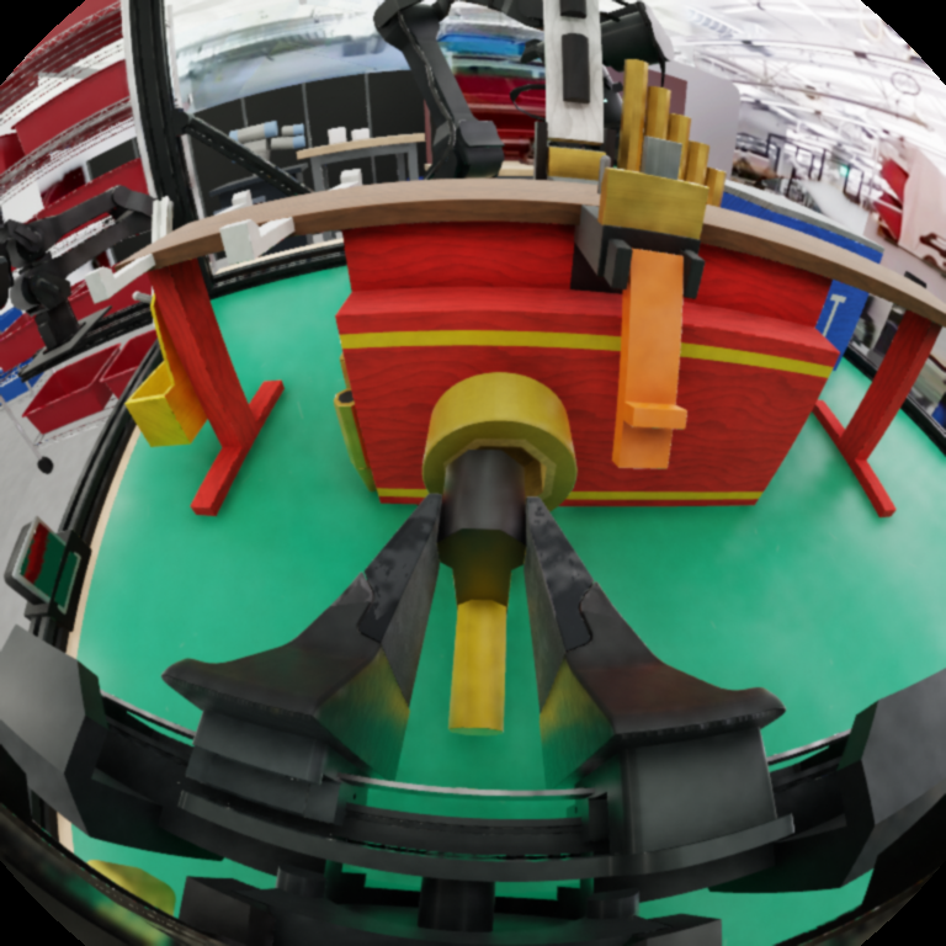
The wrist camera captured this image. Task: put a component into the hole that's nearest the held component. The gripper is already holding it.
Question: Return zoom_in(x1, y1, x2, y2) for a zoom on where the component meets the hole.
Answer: zoom_in(250, 420, 630, 800)
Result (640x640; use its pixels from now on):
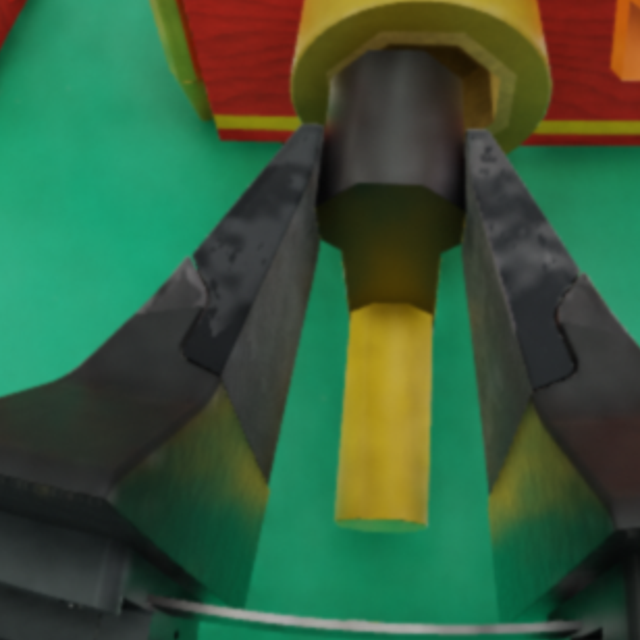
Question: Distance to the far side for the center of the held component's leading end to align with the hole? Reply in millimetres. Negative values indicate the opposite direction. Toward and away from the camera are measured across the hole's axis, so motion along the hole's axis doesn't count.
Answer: +4.1
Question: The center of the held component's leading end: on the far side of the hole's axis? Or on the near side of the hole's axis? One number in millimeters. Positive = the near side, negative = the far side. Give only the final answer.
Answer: +4.1
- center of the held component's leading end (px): (397, 95)
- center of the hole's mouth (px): (420, 100)
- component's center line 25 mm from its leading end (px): (391, 216)
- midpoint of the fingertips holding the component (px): (394, 150)
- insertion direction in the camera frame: [0.04, -0.73, 0.69]
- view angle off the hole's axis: 48°
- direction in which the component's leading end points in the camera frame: [0.05, -0.72, 0.69]
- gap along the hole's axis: 2.7 mm
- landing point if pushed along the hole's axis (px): (397, 84)
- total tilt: 1°
